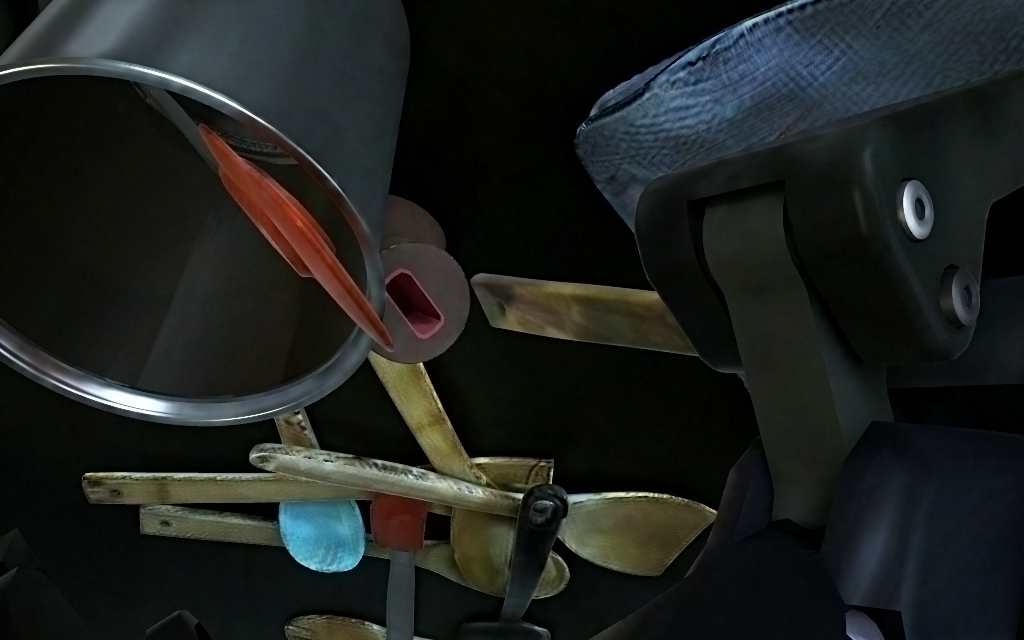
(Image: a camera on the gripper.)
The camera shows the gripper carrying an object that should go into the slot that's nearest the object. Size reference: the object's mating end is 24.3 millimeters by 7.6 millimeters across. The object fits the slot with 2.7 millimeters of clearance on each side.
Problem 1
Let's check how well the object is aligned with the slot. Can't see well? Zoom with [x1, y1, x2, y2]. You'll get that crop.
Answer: [340, 170, 610, 440]
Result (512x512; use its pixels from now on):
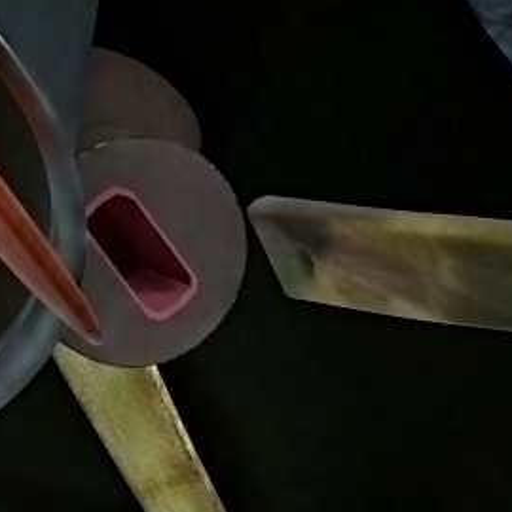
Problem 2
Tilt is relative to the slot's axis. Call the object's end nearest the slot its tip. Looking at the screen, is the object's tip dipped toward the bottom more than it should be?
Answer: Yes
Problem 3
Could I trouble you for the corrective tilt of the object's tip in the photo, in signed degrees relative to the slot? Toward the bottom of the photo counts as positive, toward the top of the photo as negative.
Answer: -5°
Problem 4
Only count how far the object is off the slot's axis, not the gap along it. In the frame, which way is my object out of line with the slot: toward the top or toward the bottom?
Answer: top
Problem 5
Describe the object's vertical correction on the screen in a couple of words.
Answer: Move it down
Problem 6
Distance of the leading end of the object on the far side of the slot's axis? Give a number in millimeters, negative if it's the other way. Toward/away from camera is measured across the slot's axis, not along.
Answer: 21
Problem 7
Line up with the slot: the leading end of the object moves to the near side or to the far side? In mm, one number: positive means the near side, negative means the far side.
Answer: 21
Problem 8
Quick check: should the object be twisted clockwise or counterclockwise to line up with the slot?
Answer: counterclockwise
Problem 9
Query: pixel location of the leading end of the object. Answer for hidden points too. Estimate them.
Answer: (275, 246)
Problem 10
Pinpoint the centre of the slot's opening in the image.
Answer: (139, 253)
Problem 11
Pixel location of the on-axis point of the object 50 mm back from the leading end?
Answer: (378, 258)
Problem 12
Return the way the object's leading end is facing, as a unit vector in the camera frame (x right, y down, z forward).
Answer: [-0.43, -0.07, 0.90]
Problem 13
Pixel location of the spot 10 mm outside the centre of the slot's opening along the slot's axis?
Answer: (154, 259)
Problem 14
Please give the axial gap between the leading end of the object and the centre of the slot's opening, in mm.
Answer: 22 mm
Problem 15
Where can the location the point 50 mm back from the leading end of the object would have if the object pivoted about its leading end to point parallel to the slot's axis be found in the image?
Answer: (376, 278)
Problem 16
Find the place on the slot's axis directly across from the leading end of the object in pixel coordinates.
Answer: (173, 266)
